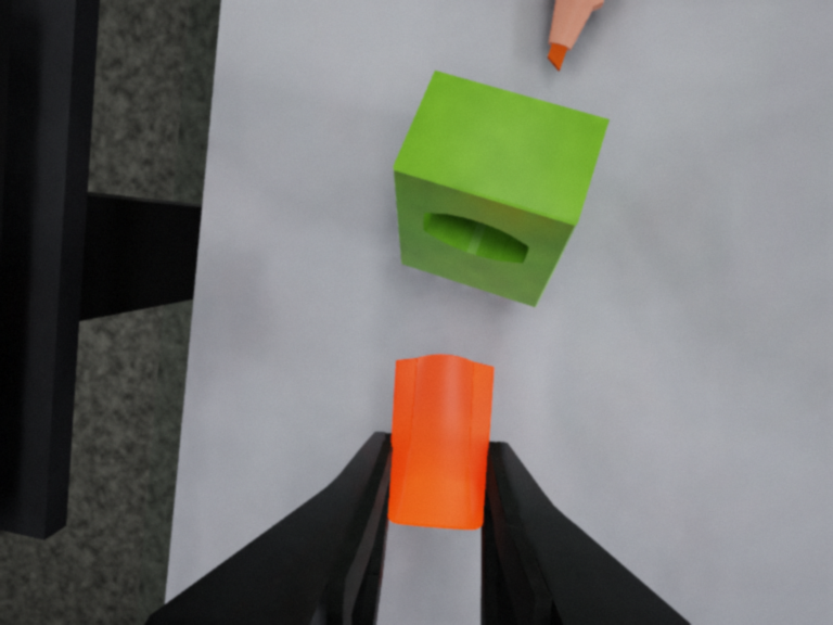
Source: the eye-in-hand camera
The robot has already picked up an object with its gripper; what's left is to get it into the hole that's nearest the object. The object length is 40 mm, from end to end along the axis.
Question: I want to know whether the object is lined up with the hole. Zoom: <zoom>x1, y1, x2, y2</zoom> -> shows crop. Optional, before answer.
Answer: <zoom>280, 120, 720, 560</zoom>
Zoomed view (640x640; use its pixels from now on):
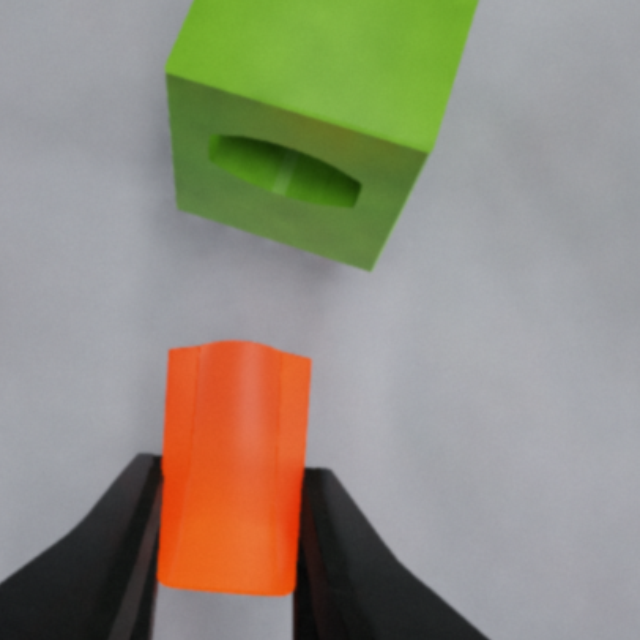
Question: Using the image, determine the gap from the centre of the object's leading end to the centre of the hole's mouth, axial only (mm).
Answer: 25.4 mm
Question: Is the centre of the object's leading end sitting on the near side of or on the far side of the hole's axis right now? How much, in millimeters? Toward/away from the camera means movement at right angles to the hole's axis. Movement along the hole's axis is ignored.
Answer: far side, 14.2 mm
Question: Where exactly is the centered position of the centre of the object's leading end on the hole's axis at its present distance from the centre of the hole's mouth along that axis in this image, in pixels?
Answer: (232, 311)
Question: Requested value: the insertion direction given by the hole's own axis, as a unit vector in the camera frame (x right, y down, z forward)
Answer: [0.34, -0.88, 0.32]
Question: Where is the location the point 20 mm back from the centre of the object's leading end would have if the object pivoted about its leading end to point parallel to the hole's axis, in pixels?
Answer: (201, 452)
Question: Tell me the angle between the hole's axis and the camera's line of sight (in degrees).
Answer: 63°
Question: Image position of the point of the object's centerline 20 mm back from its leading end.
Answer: (233, 460)
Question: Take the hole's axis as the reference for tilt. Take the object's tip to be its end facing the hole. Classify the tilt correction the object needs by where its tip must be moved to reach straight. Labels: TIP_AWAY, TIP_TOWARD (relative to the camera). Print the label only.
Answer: TIP_AWAY
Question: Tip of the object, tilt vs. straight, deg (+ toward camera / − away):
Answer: 15°
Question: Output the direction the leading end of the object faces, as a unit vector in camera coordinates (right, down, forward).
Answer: [0.07, -1.00, 0.07]
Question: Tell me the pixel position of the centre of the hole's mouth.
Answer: (282, 171)
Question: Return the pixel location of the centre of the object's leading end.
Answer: (241, 340)
